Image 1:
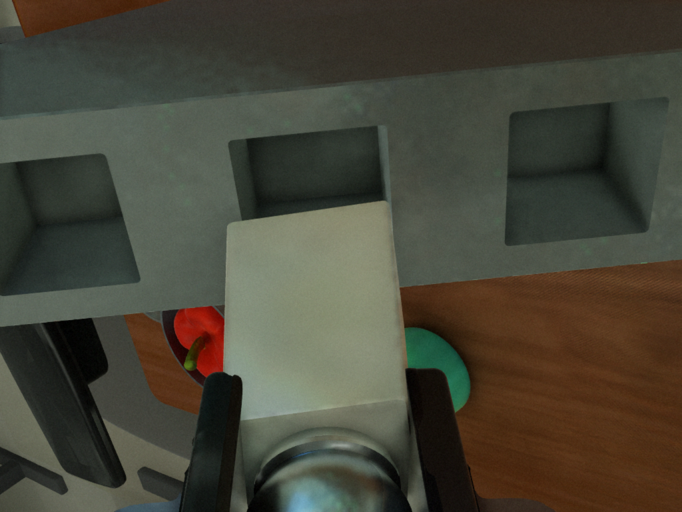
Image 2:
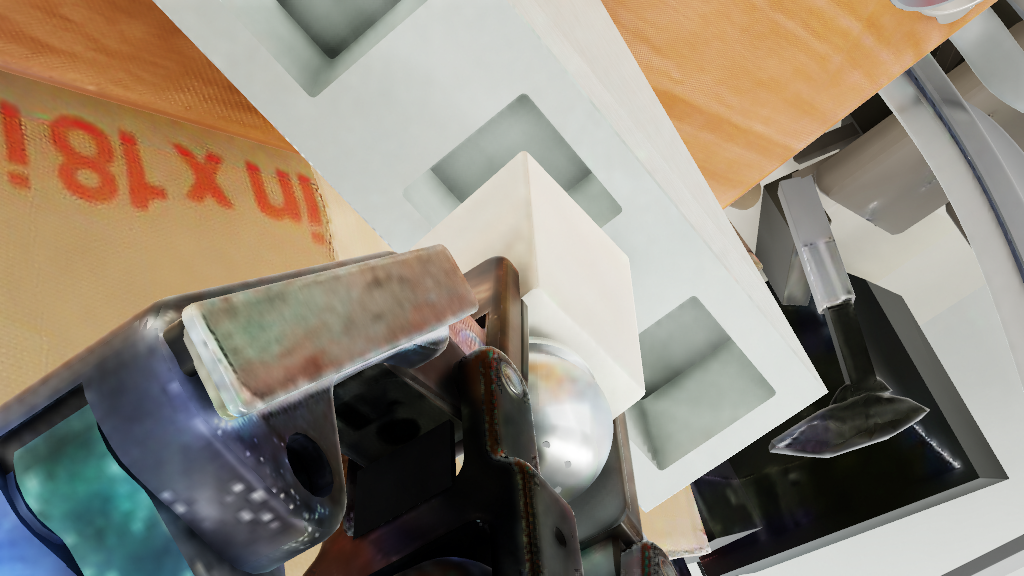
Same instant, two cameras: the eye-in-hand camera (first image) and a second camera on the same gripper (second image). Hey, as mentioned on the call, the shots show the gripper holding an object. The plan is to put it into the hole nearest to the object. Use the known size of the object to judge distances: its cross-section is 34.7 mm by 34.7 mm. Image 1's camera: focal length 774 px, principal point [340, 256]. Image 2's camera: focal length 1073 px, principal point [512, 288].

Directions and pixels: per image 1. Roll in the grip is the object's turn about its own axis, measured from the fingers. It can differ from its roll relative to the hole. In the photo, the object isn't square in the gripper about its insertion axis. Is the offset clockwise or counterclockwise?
Counterclockwise

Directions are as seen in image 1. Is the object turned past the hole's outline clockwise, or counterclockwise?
counterclockwise

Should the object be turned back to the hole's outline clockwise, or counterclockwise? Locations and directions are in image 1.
clockwise

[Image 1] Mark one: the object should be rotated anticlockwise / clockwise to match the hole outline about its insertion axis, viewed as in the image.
clockwise
